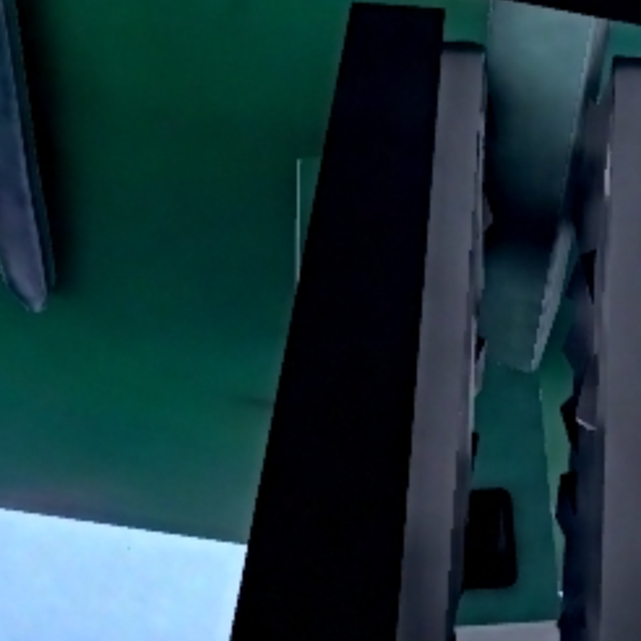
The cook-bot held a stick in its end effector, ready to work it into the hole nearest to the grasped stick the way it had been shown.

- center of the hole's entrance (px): (463, 538)
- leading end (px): (507, 325)
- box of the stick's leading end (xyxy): [451, 275, 561, 377]
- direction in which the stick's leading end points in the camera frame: [-0.12, 0.64, 0.76]
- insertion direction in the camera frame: [-0.10, 0.70, 0.71]
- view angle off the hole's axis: 27 degrees
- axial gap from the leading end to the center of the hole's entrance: 27.7 mm
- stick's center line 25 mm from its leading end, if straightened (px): (534, 43)
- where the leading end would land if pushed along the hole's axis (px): (485, 548)
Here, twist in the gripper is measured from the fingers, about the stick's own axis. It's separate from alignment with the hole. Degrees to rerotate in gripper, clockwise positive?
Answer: -16°
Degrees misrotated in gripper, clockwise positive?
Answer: +16°
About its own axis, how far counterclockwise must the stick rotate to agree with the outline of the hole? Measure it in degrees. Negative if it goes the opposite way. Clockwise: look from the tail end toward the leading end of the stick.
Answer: 21
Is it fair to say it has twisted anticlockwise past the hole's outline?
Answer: No
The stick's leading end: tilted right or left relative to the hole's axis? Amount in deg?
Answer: left, 1 degree
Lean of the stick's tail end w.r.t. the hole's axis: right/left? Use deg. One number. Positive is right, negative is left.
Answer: 1
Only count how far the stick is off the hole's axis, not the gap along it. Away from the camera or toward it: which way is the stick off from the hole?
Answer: toward
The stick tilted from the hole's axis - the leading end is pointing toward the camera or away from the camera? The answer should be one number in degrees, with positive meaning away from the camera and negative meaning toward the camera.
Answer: 4
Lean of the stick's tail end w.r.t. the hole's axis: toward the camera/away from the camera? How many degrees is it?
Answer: toward, 4 degrees
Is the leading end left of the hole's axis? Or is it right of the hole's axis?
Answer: right
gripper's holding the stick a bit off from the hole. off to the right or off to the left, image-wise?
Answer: to the right
